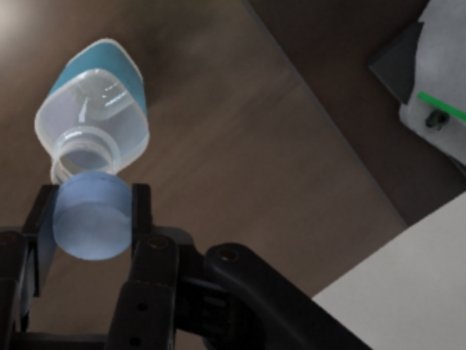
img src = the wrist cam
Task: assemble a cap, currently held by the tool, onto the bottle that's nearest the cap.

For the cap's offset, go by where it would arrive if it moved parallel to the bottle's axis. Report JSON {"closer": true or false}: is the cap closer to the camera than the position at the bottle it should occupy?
{"closer": false}
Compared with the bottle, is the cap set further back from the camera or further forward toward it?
Further back
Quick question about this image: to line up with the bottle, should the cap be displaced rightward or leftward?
It should be displaced leftward.
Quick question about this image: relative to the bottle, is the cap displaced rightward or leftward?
It's displaced rightward.
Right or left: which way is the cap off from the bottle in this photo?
It's off to the right.
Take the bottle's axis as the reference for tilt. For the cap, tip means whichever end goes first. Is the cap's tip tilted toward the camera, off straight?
Yes.
